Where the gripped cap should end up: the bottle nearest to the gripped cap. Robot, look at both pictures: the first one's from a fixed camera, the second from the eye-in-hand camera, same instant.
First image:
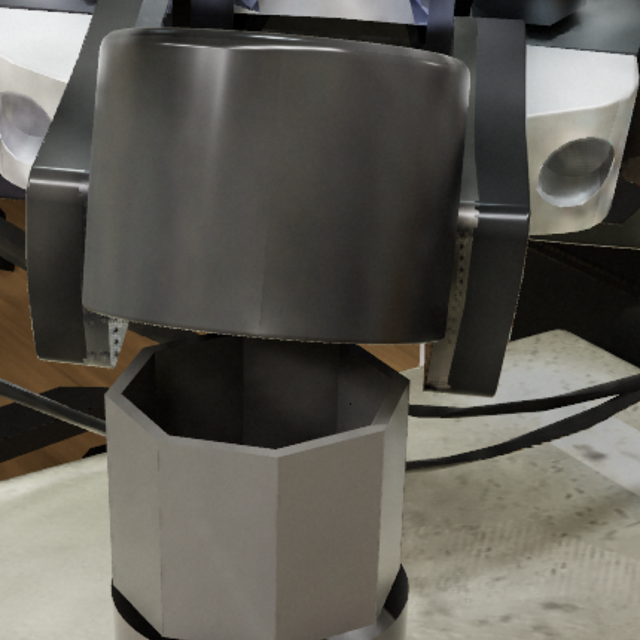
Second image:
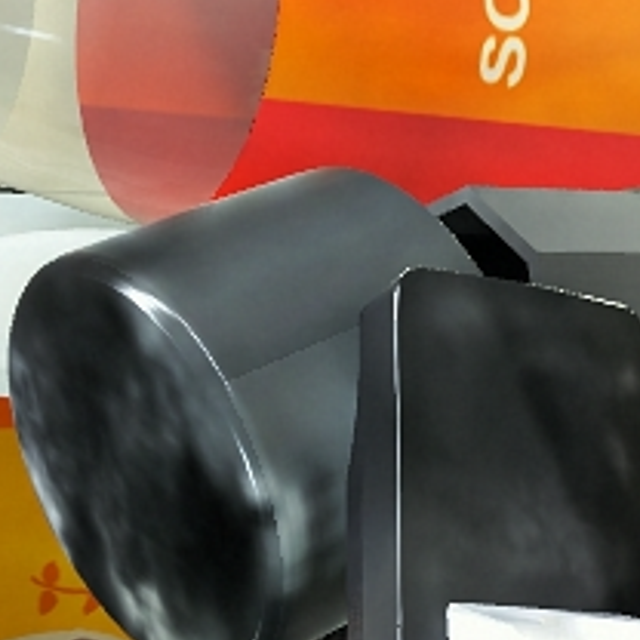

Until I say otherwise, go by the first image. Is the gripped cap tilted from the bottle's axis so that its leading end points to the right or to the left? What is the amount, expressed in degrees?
5 degrees left
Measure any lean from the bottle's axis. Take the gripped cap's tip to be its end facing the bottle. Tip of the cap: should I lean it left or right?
Right.
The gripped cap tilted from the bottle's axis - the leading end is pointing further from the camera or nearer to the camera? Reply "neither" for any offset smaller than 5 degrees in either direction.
Nearer
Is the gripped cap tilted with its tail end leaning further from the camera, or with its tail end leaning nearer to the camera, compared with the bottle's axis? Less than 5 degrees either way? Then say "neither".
Further
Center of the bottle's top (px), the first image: (258, 386)
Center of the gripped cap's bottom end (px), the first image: (262, 323)
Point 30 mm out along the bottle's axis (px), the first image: (260, 64)
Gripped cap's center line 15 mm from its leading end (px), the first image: (278, 155)
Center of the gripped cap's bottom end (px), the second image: (385, 360)
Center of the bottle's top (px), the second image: (451, 355)
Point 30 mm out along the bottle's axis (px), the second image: (112, 369)
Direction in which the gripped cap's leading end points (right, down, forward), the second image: [0.66, -0.26, 0.71]
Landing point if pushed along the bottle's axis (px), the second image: (449, 357)
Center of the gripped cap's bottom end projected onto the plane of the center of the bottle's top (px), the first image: (262, 386)
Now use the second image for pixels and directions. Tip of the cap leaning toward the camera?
No
